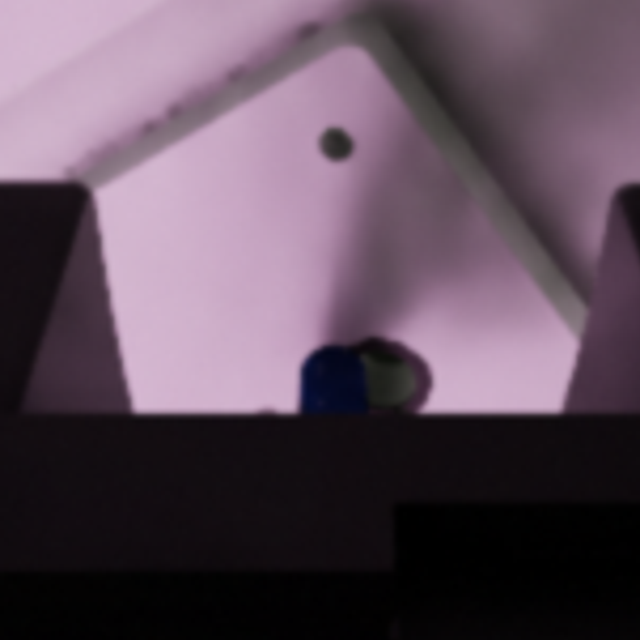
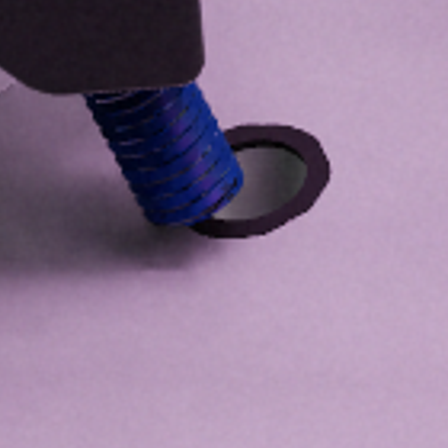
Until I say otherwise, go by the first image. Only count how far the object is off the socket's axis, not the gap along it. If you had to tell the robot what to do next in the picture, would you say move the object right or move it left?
I'd say move it right.

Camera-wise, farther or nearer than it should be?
Nearer

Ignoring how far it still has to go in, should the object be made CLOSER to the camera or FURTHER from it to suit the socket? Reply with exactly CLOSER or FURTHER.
FURTHER

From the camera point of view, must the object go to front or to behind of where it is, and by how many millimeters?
To behind, 3 mm

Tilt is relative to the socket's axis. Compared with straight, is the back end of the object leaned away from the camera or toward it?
Toward the camera

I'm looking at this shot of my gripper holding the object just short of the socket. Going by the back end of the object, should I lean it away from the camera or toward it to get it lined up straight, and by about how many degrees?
Away from the camera, 12°

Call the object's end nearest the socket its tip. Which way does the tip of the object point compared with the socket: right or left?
Left
